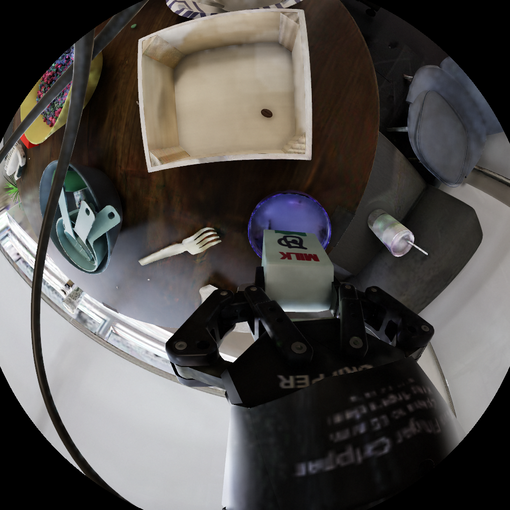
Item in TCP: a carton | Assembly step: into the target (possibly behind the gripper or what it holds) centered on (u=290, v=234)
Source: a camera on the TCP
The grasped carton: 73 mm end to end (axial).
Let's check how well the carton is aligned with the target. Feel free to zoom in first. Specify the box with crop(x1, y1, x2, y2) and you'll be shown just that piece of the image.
crop(190, 160, 360, 330)
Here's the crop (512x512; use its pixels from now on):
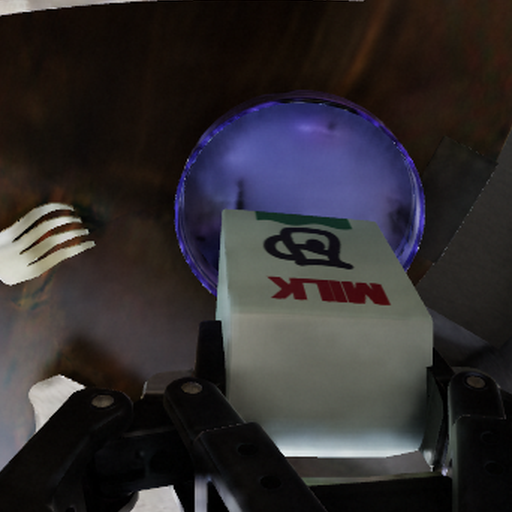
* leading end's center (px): (292, 280)
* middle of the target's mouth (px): (301, 223)
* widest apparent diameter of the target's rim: 243 px
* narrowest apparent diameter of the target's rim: 217 px
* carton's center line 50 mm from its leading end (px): (313, 378)
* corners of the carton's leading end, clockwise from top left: (222, 207), (380, 219), (350, 342), (211, 334)
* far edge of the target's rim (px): (312, 321)
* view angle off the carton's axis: 33°
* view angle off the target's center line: 28°
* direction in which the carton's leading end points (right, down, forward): [0.03, -0.54, 0.84]
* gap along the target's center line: 25.7 mm
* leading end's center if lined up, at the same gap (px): (306, 260)
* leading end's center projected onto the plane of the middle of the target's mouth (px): (288, 242)
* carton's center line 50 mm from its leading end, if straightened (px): (301, 383)
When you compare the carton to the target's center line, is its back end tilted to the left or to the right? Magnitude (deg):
right, 4°
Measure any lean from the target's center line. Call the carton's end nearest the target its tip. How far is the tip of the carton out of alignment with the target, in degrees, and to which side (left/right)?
4 degrees, left
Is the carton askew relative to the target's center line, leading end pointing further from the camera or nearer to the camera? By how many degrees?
further, 1°
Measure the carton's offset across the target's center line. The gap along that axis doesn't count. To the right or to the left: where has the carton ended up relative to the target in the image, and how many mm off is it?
To the left, 5.5 mm
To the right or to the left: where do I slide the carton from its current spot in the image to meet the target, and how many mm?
To the right, 5.5 mm
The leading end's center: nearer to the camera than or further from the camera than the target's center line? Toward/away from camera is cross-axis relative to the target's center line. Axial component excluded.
further
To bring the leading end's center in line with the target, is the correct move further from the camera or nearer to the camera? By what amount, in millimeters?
nearer, 7.3 mm
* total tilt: 4°
